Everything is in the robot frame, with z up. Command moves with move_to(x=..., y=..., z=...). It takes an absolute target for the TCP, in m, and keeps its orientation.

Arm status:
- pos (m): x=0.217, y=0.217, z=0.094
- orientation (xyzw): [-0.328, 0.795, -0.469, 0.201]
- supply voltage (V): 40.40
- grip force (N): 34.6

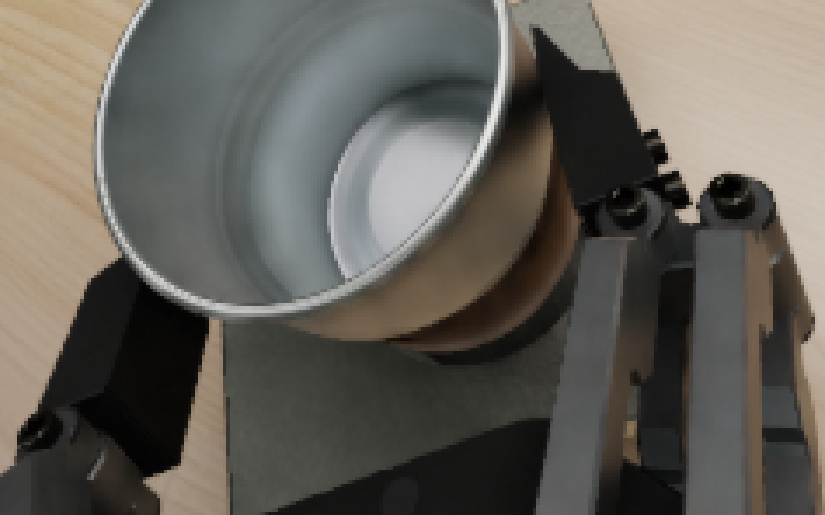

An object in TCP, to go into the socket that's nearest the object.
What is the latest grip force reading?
34.6 N

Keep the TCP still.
move_to(x=0.217, y=0.217, z=0.094)
